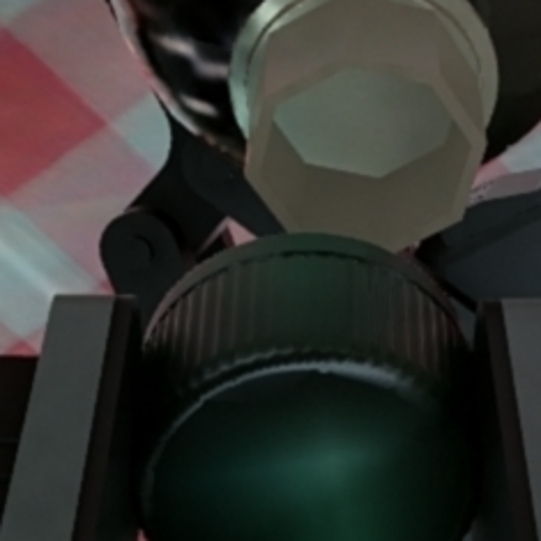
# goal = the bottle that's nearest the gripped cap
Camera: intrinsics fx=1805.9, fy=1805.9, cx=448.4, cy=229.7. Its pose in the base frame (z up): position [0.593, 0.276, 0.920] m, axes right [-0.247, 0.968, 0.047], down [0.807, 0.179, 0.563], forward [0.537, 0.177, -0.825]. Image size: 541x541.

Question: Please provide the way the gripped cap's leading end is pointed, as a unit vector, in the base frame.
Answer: [0.06, 0.00, -1.00]

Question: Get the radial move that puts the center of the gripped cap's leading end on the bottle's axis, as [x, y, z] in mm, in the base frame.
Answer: [-6.9, 4.0, 0.0]

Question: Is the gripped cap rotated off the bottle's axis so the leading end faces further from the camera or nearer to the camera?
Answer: further

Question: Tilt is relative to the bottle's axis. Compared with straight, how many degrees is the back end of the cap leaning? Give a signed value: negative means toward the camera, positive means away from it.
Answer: -3°

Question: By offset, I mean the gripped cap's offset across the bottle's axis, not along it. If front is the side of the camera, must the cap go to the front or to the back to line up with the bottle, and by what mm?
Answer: To the front, 6.0 mm.

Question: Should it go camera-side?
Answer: Yes.

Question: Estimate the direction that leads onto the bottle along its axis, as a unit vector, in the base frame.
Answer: [0.00, 0.00, -1.00]

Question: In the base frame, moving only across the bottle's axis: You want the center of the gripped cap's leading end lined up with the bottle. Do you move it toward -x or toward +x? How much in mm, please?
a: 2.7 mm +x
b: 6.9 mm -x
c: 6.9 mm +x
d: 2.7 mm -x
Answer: b
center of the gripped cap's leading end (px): [307, 371]
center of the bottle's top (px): [365, 159]
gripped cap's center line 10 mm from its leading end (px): [306, 439]
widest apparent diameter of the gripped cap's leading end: 330 px
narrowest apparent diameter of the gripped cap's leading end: 268 px
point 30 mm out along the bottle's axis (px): [368, 343]
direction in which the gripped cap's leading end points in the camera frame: [-0.06, -0.51, 0.86]

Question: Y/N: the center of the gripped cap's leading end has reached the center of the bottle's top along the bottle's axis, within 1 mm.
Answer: no
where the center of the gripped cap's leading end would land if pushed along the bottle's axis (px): [311, 208]
